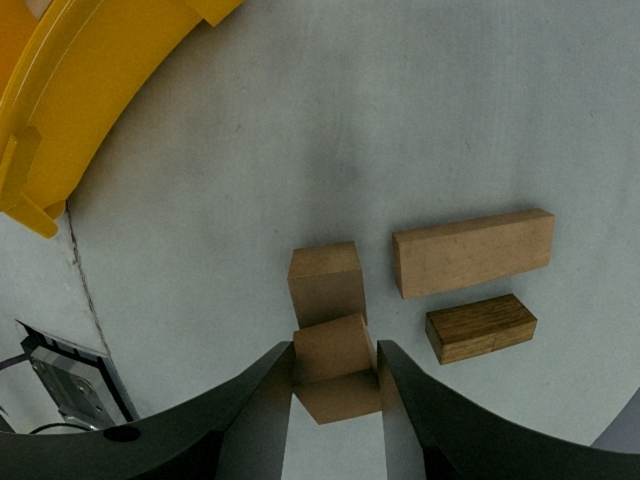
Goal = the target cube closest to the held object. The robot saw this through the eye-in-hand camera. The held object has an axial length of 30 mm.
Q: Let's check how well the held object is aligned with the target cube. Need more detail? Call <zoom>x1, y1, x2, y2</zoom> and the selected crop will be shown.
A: <zoom>230, 260, 440, 470</zoom>
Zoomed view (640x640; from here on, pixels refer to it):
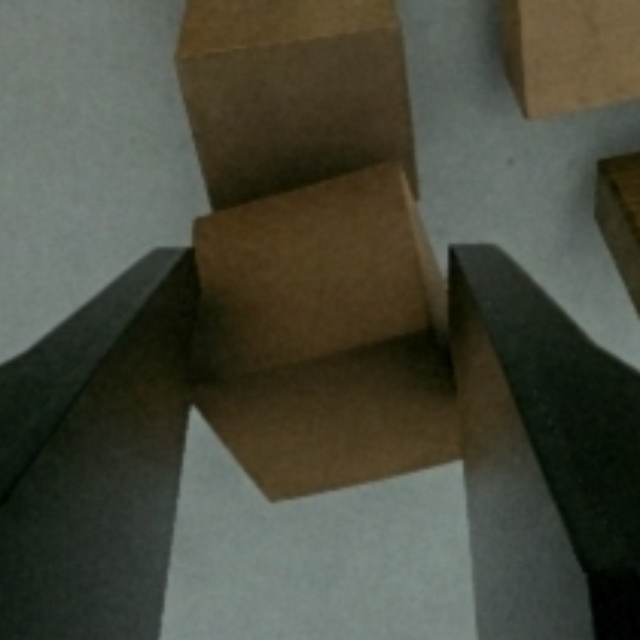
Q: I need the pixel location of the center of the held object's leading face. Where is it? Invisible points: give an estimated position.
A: (327, 259)
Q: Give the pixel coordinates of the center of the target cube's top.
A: (303, 136)
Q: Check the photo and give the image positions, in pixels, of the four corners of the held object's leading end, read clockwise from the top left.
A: (190, 215), (397, 155), (450, 294), (266, 343)
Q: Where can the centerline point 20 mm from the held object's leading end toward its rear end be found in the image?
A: (336, 366)
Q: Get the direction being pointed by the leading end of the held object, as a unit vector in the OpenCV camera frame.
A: [-0.02, -0.41, 0.91]
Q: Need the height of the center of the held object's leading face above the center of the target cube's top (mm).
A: 3.0
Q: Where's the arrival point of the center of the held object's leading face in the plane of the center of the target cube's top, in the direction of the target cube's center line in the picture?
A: (326, 245)
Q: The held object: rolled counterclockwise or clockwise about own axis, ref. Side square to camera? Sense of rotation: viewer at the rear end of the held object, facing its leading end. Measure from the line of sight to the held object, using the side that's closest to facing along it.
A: counterclockwise
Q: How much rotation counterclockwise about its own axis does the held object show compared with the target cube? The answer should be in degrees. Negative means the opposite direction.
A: 11.1
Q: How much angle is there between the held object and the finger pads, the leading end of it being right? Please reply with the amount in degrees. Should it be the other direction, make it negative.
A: -4.5
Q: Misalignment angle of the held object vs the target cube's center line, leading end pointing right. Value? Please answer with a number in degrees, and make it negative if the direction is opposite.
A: -0.9
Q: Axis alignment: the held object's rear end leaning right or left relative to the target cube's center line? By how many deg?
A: 0.9 degrees right
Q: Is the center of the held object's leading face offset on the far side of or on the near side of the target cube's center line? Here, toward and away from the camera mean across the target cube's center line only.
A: far side
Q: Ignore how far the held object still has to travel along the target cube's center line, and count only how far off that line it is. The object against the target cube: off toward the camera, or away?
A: away
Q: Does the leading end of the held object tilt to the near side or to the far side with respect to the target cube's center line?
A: near side
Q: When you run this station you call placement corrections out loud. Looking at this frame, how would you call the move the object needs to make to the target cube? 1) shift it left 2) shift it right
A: 1
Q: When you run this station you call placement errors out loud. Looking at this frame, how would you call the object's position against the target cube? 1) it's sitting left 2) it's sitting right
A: 2
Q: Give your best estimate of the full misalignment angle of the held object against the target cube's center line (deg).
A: 3.4
